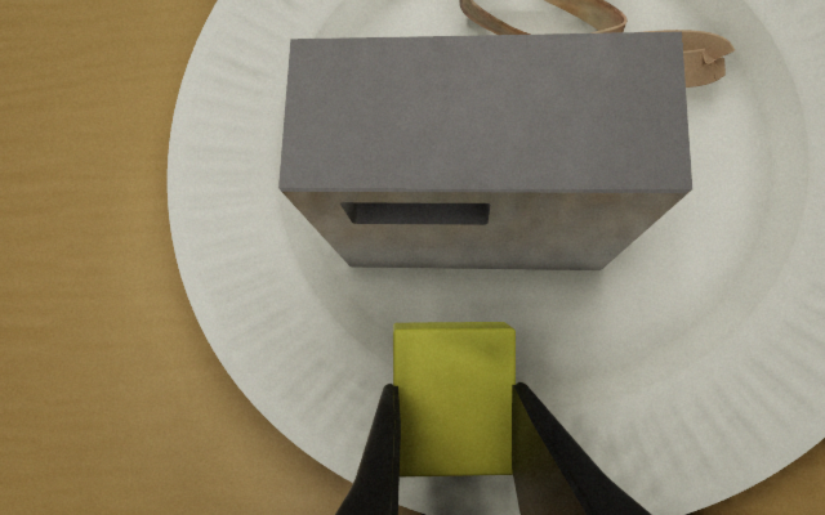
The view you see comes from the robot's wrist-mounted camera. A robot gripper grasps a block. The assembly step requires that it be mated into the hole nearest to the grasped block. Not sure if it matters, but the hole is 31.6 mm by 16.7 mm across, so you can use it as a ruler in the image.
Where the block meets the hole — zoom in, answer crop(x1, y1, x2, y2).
crop(280, 135, 660, 515)
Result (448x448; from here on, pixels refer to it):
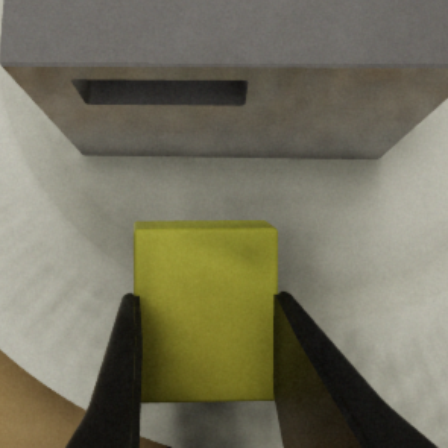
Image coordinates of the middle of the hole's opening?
[161, 93]
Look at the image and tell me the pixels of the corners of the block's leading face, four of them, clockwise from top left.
[133, 220], [266, 219], [279, 228], [133, 229]
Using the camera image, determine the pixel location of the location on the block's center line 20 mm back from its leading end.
[203, 329]
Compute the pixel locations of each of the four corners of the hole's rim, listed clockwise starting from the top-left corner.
[69, 79], [248, 80], [245, 105], [86, 104]
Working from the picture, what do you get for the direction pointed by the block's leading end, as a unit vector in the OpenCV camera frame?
[0.00, -1.00, -0.03]
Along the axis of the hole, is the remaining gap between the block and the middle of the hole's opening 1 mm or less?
no
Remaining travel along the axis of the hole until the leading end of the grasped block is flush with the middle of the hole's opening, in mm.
23.6 mm
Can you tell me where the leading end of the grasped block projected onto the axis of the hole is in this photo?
[157, 219]
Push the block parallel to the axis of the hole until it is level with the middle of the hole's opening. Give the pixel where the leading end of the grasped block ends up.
[205, 103]
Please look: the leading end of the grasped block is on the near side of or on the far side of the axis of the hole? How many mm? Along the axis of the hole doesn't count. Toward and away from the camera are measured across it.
far side, 6.3 mm
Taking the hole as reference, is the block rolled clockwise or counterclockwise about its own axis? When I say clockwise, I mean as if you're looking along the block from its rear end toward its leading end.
clockwise
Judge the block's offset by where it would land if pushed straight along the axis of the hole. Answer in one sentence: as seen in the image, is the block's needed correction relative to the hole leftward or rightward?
Its needed correction is leftward.
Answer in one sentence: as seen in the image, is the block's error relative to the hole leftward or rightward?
Its error is rightward.
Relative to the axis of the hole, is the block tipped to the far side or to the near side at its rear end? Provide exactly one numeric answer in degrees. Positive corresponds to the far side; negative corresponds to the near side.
+14.2
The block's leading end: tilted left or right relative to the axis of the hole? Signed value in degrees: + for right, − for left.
-1.4
